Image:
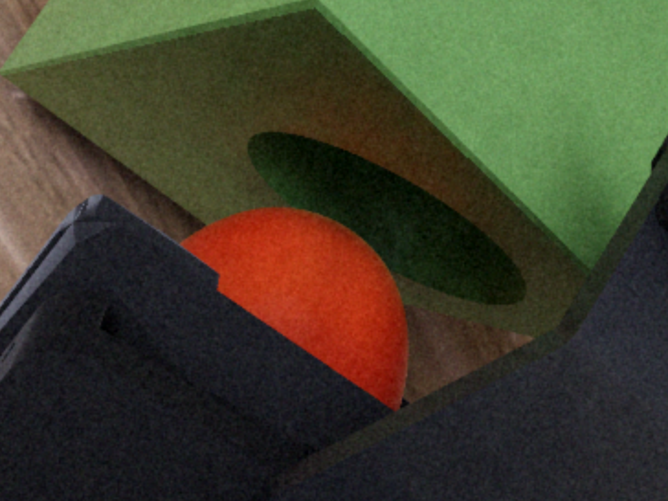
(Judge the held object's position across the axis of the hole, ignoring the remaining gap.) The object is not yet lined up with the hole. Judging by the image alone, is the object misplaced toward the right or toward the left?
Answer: Toward the left
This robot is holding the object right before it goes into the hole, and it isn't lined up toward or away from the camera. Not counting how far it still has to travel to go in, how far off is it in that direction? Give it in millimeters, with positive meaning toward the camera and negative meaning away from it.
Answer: -10.9 mm
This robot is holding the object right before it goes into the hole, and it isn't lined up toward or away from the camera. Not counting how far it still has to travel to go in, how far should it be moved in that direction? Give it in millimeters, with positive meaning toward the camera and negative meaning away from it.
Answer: +10.9 mm
